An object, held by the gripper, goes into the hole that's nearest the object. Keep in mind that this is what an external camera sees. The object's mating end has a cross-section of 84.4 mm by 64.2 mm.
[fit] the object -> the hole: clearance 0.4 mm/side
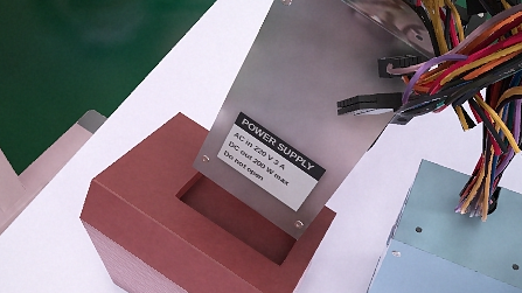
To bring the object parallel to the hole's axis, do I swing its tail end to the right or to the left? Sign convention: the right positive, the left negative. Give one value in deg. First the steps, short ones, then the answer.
Leading end at (264, 177)
50 mm back along its center line: (296, 126)
If it were straight, that would be at (295, 122)
The difference has a component of 3.0 px to the right
At about 1.59 px/mm, that's 3.0 / 1.59 = 1.9 mm
Its tail end leans asin(1.9 / 50) = 2° that way, so its leading end points to the left
Answer: -2

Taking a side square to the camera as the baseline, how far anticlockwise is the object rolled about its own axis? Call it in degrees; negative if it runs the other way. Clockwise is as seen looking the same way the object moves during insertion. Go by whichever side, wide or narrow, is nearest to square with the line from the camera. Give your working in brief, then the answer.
Across its leading end, its midline runs from (214, 142) to (314, 212)
Square to the camera, that would run from (213, 144) to (316, 209)
So it's rolled about 4° clockwise
Answer: -4

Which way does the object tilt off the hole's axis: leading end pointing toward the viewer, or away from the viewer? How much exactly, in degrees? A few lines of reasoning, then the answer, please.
If it were straight, the object would be seen about 53° from end-on
It's seen about 48° from end-on
Its tail end leans 53 - 48 = 5° toward the viewer, so its leading end points away from the viewer
Answer: 5 deg away

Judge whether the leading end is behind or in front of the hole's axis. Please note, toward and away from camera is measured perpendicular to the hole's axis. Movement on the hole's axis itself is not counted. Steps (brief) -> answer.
Leading end at (264, 177), hole at (246, 206)
Gap along the axis ≈ 26.7 mm
Pushed straight in, it lands at (249, 203)
Its miss has a component of 3.9 px away from the viewer
Scale that way ≈ 0.91 px/mm
Offset = 3.9 / 0.91 = 4.3 mm
Answer: Behind
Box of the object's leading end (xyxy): [191, 121, 330, 240]
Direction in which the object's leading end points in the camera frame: [-0.39, 0.64, 0.66]
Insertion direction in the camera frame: [-0.38, 0.71, 0.60]
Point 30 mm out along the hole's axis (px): (263, 176)
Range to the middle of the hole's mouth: 42.3 cm
